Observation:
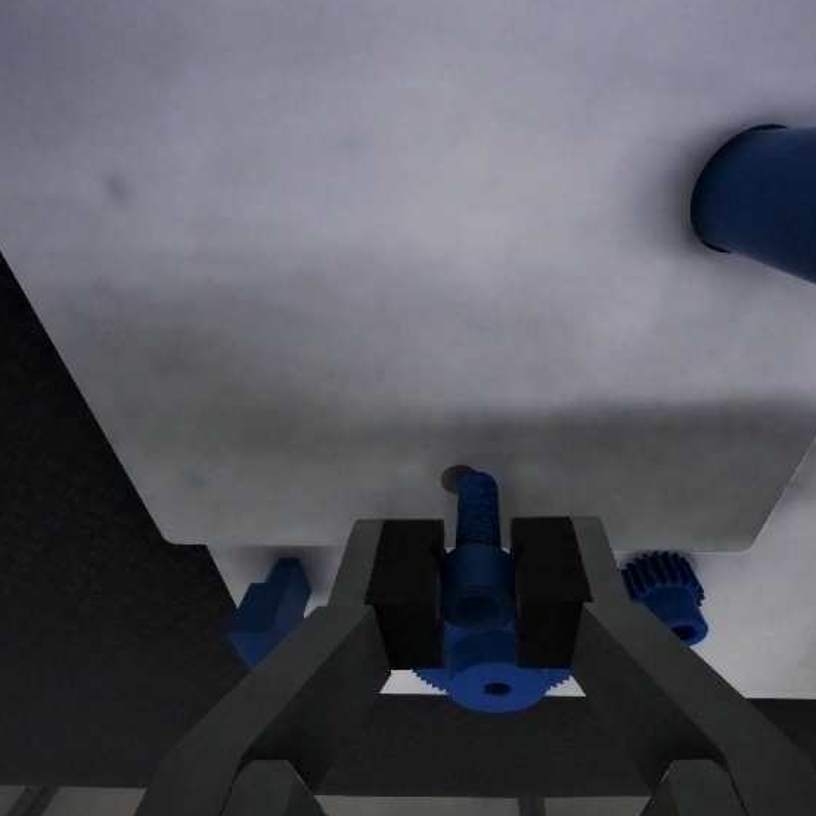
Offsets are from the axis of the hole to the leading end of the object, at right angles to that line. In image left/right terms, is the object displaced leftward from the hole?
No
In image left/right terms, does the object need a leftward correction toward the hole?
Yes
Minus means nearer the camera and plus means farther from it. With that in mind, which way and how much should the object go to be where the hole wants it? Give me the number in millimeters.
+4.0 mm
